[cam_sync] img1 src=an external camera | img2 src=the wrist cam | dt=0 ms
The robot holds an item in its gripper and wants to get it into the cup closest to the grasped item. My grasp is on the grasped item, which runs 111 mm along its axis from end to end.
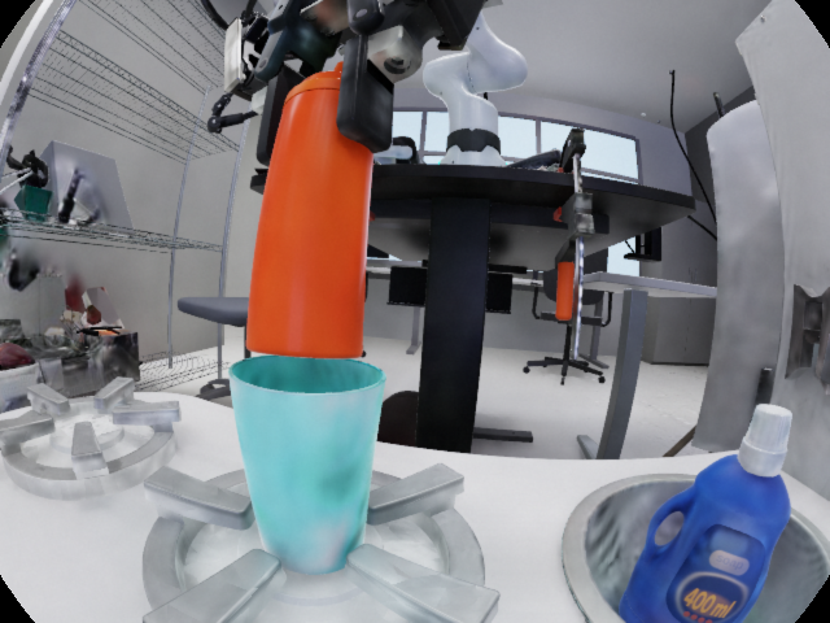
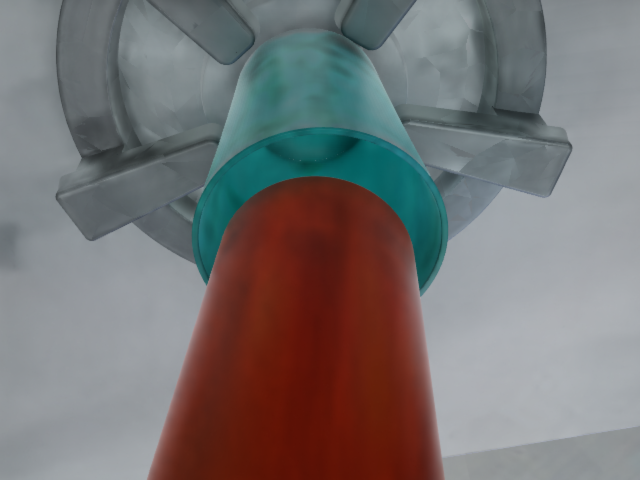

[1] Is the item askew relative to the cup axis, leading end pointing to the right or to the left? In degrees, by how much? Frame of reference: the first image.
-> left, 1°

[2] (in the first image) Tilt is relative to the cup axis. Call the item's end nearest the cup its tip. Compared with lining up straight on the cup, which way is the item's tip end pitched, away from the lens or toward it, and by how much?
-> Toward the lens, 9°

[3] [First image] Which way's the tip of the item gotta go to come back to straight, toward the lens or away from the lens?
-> Away

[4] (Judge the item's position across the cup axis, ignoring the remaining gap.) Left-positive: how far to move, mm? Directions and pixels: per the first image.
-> -1 mm

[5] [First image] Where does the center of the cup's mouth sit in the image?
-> [307, 370]

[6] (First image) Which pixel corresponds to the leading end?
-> [304, 354]

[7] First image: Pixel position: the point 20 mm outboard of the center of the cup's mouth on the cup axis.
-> [309, 304]

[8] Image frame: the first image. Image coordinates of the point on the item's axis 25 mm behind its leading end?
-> [310, 273]

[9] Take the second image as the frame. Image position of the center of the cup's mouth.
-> [320, 244]

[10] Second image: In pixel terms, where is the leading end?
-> [316, 262]

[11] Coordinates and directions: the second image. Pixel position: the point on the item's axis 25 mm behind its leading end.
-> [310, 342]

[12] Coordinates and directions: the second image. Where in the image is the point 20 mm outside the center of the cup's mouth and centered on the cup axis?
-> [325, 314]

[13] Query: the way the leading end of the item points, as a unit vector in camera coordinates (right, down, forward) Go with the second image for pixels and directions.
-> [0.04, -0.46, 0.89]

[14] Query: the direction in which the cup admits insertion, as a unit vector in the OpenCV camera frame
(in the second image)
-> [-0.04, -0.57, 0.82]

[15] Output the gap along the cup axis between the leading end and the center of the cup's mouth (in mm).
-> 5 mm

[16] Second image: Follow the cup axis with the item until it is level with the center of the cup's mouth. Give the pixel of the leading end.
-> [315, 247]

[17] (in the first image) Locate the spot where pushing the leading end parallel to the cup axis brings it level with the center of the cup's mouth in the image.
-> [303, 369]

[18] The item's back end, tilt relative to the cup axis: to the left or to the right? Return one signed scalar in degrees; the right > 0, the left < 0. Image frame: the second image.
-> -4
